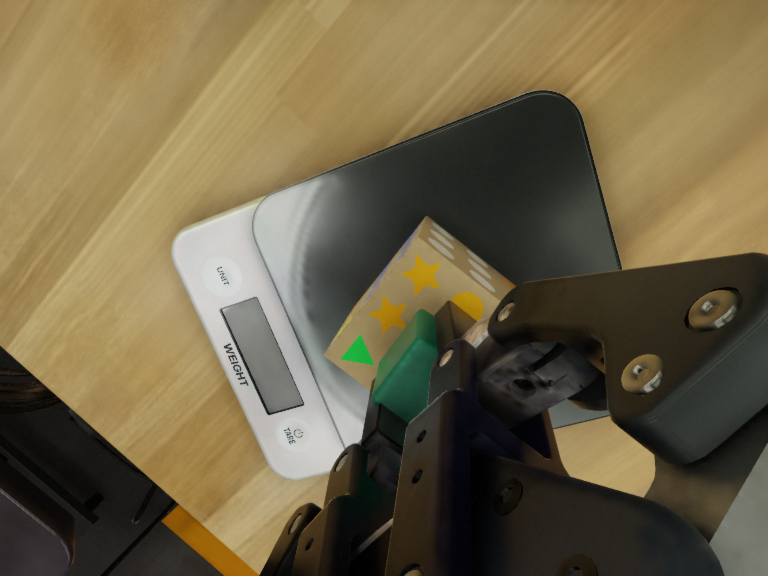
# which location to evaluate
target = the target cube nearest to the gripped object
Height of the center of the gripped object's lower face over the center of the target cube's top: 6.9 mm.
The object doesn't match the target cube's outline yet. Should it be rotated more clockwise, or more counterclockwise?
It should be rotated more clockwise.

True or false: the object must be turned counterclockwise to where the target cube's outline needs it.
False

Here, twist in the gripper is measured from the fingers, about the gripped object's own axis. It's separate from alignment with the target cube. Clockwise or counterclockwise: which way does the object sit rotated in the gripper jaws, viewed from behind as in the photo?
Counterclockwise

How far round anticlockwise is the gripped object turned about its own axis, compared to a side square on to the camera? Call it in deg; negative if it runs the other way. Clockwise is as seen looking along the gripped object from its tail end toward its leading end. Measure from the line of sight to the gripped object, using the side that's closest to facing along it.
-35

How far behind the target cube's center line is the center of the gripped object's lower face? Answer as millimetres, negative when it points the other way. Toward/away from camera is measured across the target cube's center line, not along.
-0.1

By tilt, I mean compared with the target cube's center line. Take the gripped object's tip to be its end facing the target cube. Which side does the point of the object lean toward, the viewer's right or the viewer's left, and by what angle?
The viewer's left, 3°

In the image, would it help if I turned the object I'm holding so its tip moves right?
Yes
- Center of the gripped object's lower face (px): (430, 355)
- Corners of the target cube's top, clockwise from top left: (418, 236), (548, 339), (443, 446), (322, 355)
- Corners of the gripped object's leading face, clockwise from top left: (420, 305), (484, 347), (439, 402), (377, 363)
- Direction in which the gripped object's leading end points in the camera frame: [0.09, -0.31, 0.95]
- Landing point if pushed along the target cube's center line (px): (430, 347)
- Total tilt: 3 degrees
